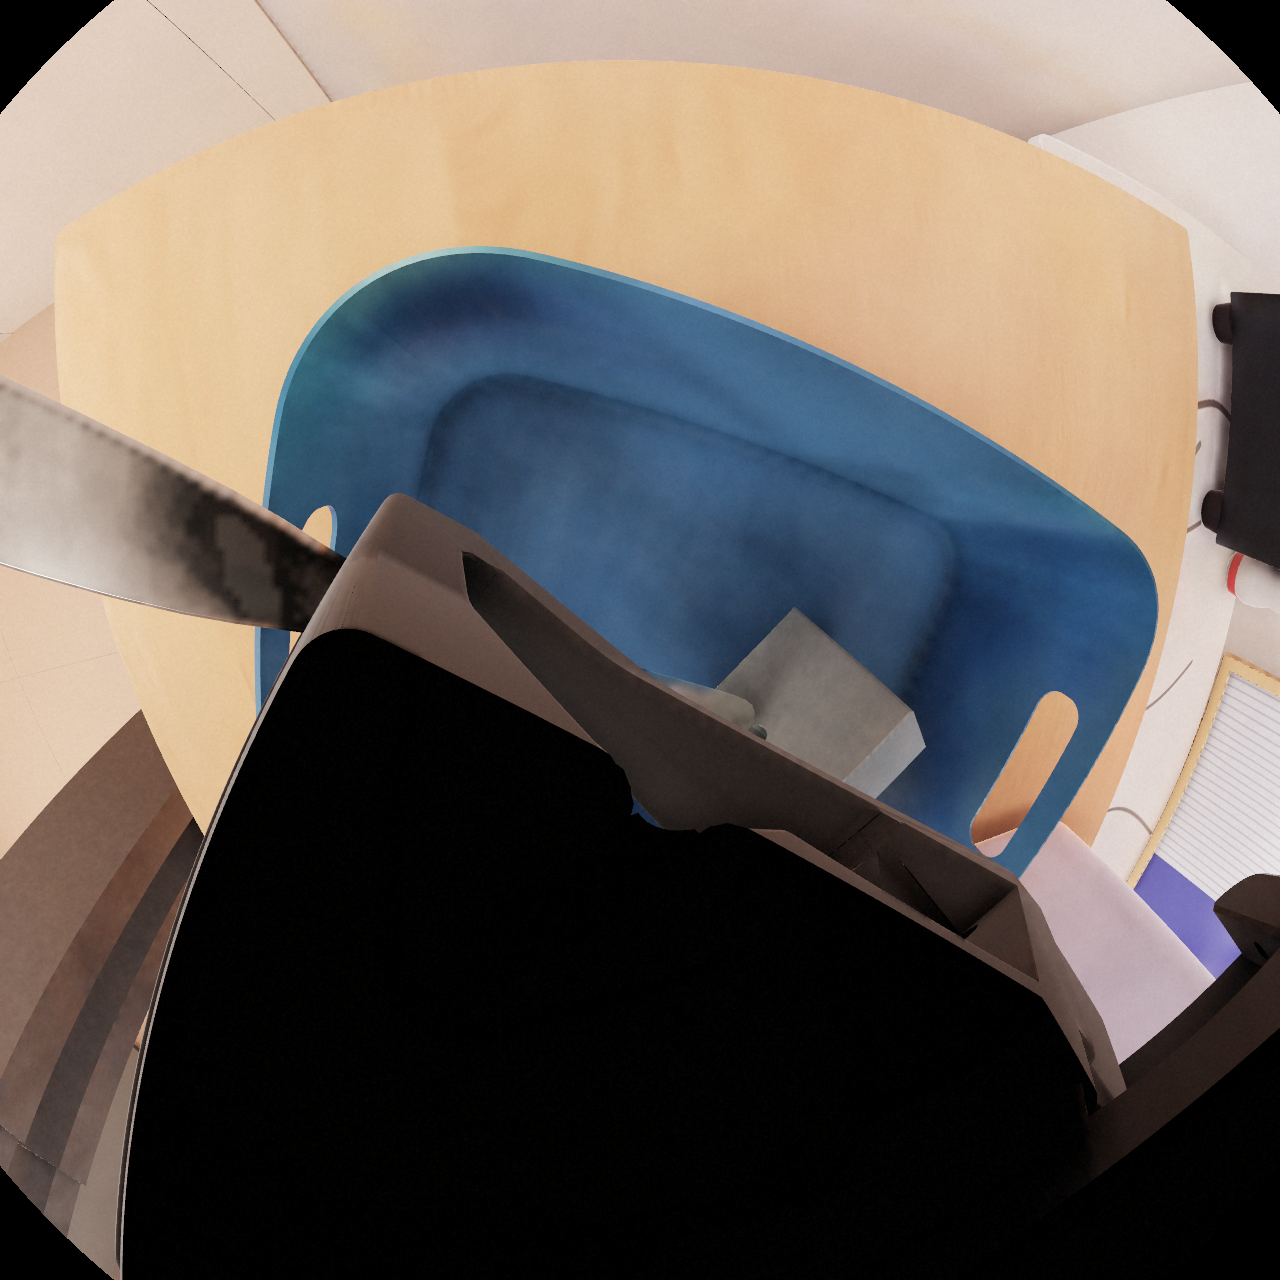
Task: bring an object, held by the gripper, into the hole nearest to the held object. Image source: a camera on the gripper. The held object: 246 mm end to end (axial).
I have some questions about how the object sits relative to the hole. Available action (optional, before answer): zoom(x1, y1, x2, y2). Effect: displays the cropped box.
zoom(670, 660, 820, 810)
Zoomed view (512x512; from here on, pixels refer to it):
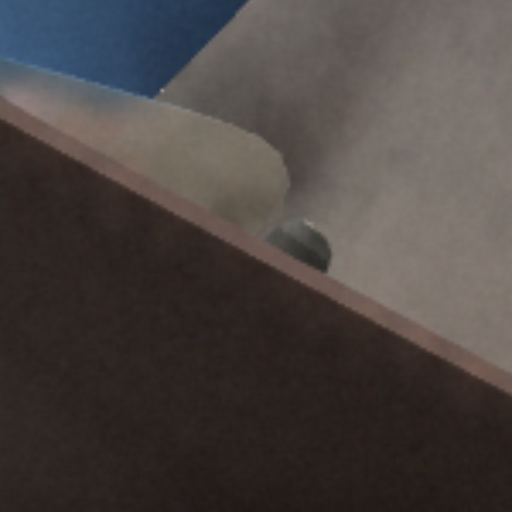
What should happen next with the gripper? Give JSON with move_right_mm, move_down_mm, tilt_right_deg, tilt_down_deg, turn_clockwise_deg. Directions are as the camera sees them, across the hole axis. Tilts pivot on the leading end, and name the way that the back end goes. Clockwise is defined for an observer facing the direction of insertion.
{"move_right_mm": -0.6, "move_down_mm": 6.5, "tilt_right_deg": 1, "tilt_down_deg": -9, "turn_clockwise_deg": 0}
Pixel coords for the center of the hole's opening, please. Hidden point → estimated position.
(248, 302)
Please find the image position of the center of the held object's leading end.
(247, 222)
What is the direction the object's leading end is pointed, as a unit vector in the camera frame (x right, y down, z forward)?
[0.53, 0.24, 0.82]
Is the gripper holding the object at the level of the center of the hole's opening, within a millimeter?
yes
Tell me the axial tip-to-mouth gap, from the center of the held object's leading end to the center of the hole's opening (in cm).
0.08 cm
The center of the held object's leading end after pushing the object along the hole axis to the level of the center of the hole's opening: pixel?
(250, 224)
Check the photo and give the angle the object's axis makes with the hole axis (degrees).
9 deg
